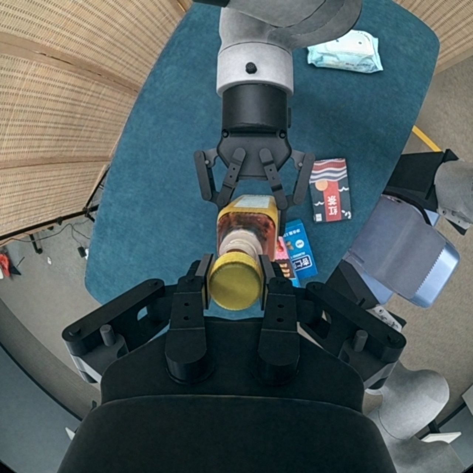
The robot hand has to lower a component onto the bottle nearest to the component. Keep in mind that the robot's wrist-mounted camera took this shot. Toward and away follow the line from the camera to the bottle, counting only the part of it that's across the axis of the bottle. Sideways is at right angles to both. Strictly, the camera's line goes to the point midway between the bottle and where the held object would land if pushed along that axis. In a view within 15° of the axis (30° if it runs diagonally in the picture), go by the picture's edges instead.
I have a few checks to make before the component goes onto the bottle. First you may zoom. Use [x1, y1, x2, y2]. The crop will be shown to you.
[190, 220, 290, 320]
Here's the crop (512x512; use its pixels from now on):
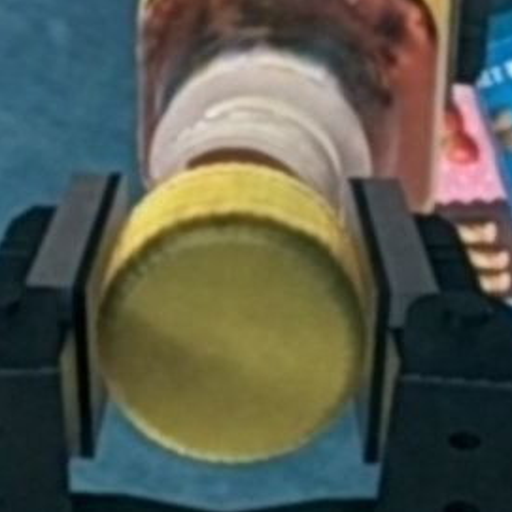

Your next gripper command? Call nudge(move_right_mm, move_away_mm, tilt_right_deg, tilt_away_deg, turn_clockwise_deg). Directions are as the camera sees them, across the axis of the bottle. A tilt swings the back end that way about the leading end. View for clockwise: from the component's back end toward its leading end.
nudge(-2.2, -1.6, -7, 5, 0)

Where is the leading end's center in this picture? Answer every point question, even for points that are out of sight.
[233, 277]

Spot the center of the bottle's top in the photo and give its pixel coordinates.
[238, 221]

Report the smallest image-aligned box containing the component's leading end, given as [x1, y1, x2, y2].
[112, 160, 355, 384]

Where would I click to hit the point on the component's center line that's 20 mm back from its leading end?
[231, 346]

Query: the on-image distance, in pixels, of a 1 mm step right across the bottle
7.4

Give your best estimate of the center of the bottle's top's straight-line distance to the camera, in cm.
16.2 cm

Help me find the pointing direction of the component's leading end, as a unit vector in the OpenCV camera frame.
[0.01, -0.23, 0.97]

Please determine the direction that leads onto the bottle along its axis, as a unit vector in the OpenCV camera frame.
[0.16, -0.27, 0.95]

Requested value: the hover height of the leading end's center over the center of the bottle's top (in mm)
12.8 mm

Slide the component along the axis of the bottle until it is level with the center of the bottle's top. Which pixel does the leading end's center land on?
[249, 238]

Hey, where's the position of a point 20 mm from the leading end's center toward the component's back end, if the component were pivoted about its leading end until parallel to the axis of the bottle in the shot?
[204, 351]
